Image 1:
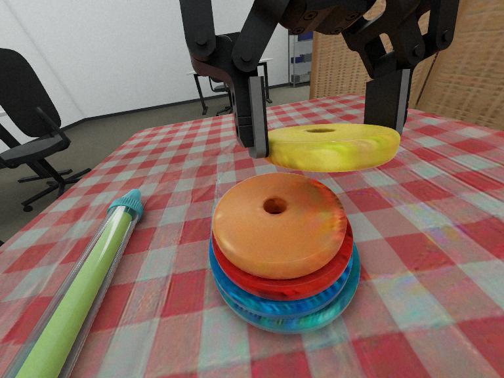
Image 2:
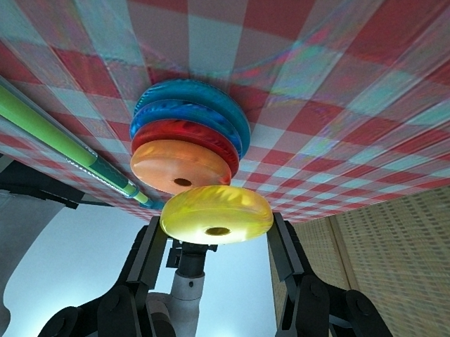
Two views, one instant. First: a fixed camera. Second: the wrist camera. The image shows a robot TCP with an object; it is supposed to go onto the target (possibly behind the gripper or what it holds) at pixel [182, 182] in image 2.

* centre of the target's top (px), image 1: (275,205)
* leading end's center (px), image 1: (319,153)
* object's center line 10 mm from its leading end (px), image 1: (320,137)
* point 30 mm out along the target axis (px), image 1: (272,166)
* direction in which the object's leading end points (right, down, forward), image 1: [0.08, 0.90, 0.42]
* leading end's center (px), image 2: (217,212)
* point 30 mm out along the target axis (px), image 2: (174,216)
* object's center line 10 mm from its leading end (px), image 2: (217,225)
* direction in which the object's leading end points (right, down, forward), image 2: [-0.04, -0.74, 0.67]
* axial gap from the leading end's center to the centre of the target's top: 26 mm
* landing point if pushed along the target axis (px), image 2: (220,181)
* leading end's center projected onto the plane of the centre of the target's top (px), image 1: (315,185)
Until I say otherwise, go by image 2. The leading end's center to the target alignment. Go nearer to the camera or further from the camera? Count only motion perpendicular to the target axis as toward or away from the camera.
further
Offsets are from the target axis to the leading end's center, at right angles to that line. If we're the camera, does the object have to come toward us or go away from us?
away from us
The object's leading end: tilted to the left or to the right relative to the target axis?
left
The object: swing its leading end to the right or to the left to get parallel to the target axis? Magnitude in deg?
3.6° right
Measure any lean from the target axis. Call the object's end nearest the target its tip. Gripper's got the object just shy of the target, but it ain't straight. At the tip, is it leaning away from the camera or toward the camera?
Away
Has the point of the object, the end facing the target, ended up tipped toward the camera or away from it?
Away from it
